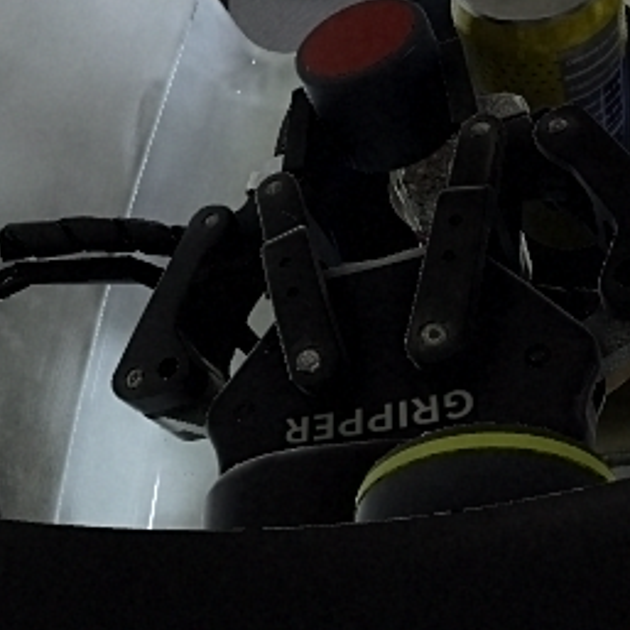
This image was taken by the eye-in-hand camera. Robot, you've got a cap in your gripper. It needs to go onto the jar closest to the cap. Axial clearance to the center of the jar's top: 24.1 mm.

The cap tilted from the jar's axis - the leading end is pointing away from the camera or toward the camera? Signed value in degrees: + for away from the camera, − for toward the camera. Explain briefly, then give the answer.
If it were straight, the cap would be seen about 42° from end-on
It's seen about 52° from end-on
Its upper end leans 52 - 42 = 10° away from the camera, so its leading end points toward the camera
Answer: -10
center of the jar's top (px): (435, 159)
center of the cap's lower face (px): (397, 120)
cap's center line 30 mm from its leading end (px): (362, 46)
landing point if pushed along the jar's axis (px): (417, 162)
